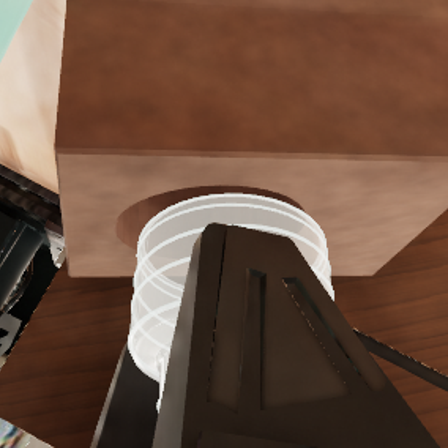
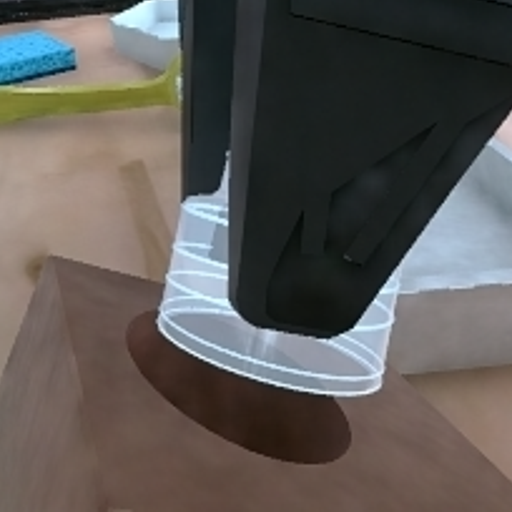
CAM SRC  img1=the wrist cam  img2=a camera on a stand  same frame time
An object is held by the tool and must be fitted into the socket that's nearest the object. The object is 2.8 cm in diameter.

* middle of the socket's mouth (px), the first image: (210, 227)
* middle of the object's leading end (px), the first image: (231, 250)
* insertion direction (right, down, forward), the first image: [-0.05, -0.84, 0.54]
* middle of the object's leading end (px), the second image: (265, 347)
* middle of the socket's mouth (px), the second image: (236, 374)
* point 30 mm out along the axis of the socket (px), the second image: (331, 150)
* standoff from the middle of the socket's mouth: 4 mm
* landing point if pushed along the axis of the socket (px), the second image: (253, 374)
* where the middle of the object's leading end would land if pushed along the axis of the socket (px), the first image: (229, 225)

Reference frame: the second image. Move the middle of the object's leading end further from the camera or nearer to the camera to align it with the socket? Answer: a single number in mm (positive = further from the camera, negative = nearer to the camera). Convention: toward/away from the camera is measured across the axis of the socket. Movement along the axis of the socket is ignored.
-2

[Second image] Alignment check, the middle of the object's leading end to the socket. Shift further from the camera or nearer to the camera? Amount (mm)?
nearer, 2 mm

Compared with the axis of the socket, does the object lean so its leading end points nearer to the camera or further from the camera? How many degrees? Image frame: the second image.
nearer, 6.6°

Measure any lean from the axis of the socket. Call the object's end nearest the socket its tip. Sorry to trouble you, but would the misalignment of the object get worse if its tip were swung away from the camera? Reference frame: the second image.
No

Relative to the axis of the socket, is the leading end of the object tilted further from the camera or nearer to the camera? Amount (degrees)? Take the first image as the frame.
further, 13.0°
